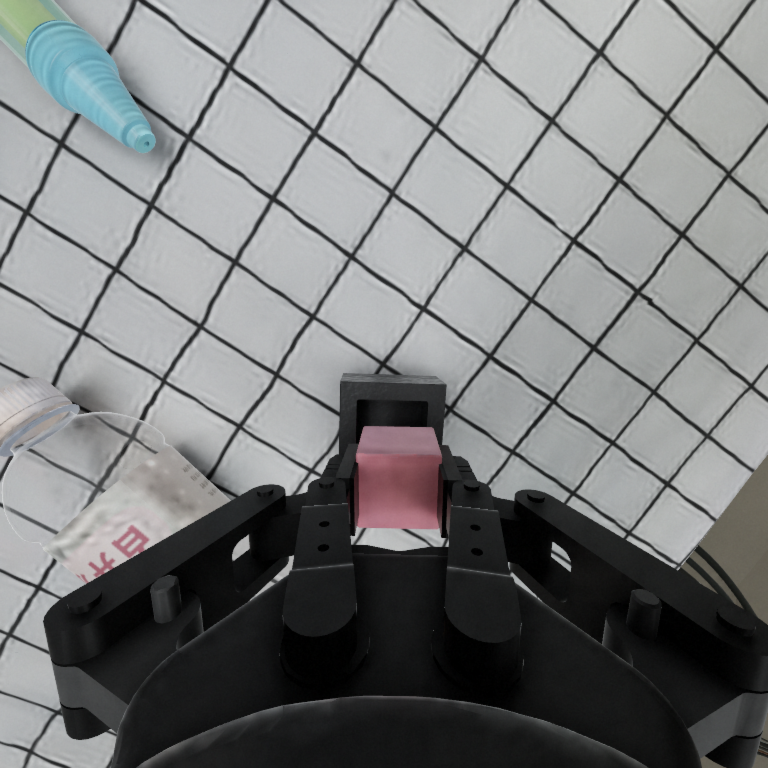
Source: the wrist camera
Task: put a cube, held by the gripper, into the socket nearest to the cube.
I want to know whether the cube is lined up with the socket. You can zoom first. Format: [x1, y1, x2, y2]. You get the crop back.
[320, 370, 500, 550]
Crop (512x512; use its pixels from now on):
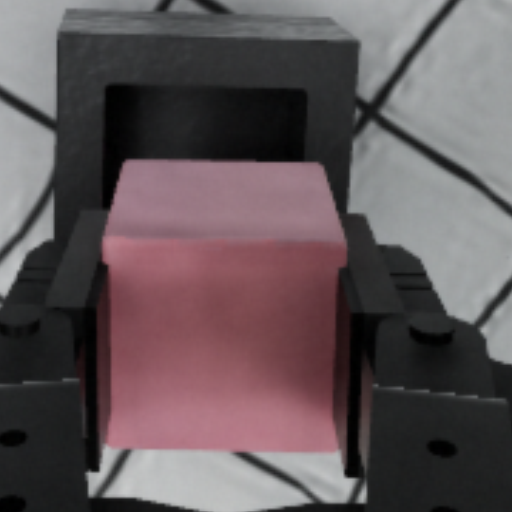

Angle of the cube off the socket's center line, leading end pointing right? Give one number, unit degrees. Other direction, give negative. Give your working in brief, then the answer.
Leading end at (221, 250)
30 mm back along its center line: (222, 340)
If it were straight, that would be at (242, 333)
The difference has a component of 20.8 px left
At about 7.23 px/mm, that's 20.8 / 7.23 = 2.9 mm
Its tail end leans asin(2.9 / 30) = 6° that way, so its leading end points right
Answer: 6

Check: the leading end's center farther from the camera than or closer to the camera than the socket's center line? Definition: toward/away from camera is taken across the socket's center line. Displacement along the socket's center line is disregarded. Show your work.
Leading end at (221, 250), socket at (202, 182)
Gap along the axis ≈ 12.3 mm
Pushed straight in, it lands at (214, 223)
Its miss has a component of 43.6 px farther from the camera
Scale that way ≈ 5.33 px/mm
Offset = 43.6 / 5.33 = 8.2 mm
Answer: farther
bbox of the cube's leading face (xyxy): [122, 157, 323, 339]
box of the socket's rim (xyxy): [98, 83, 308, 276]
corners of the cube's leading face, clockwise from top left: (122, 157), (323, 160), (316, 339), (124, 335)
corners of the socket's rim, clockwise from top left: (104, 83), (308, 89), (296, 276), (98, 272)
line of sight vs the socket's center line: 19°
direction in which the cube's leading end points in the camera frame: [0.03, -0.21, 0.98]
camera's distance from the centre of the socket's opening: 18.2 cm
